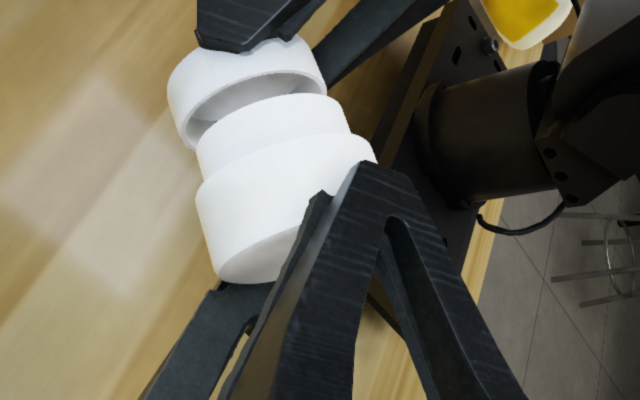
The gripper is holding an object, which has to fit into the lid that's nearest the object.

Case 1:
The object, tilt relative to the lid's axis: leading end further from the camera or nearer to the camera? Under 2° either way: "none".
none
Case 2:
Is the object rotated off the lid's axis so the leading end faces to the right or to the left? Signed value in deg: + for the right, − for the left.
2
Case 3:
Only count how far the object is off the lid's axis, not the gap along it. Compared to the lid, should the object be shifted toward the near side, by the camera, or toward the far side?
Toward the far side, 15 mm.
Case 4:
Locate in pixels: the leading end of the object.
(270, 135)
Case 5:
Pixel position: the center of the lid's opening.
(255, 116)
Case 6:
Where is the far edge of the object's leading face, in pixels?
(280, 162)
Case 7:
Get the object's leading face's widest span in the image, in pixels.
152
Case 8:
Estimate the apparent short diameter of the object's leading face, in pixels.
65
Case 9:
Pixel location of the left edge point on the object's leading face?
(198, 159)
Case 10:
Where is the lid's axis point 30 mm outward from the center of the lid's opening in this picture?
(301, 240)
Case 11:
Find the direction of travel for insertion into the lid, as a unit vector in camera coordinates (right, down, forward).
[-0.35, -0.88, 0.33]
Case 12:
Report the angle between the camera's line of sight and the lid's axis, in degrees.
62
